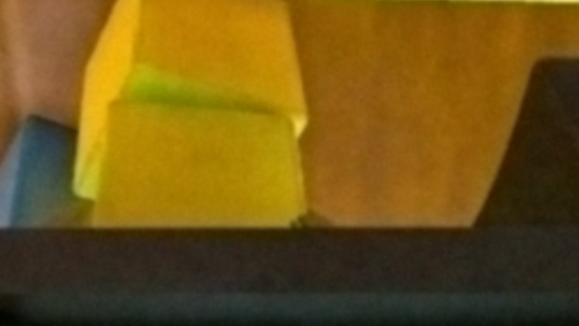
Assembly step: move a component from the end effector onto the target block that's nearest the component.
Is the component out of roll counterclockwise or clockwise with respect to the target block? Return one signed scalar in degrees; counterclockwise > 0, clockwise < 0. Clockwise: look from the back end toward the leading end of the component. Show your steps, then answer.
Across its leading end, its midline runs from (98, 167) to (280, 185)
Matched to the target block, that would run from (104, 150) to (273, 201)
So it's rolled about 15° counterclockwise
=> +15
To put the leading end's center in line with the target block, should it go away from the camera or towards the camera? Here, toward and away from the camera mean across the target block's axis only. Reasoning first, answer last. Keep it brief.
Leading end at (189, 176), target block at (188, 158)
Gap along the axis ≈ 1.1 mm
Pushed straight on, it lands at (189, 171)
Its miss has a component of 12.3 px away from the camera
Scale that way ≈ 4.7 px/mm
Offset = 12.3 / 4.7 = 2.6 mm
=> towards
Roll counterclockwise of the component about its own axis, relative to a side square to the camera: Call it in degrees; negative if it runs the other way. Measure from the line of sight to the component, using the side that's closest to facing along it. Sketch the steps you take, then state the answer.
Across its leading end, its midline runs from (98, 167) to (280, 185)
Square to the camera, that would run from (98, 176) to (281, 176)
So it's rolled about 8° clockwise
=> -8
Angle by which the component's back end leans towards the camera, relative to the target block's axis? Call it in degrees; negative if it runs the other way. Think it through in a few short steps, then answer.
Leading end at (189, 176)
10 mm back along its center line: (190, 230)
If it were straight, that would be at (191, 230)
The difference has a component of 0.7 px away from the camera
At about 4.82 px/mm, that's 0.7 / 4.82 = 0.1 mm
Its back end leans asin(0.1 / 10) = 1° that way, so its leading end points towards the camera
=> -1
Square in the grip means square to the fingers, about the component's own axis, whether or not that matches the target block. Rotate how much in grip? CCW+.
+8°
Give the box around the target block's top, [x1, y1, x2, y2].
[69, 63, 312, 245]
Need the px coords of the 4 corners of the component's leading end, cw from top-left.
(107, 94), (296, 113), (264, 251), (90, 234)
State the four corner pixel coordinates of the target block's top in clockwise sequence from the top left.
(133, 63), (312, 119), (237, 245), (69, 196)
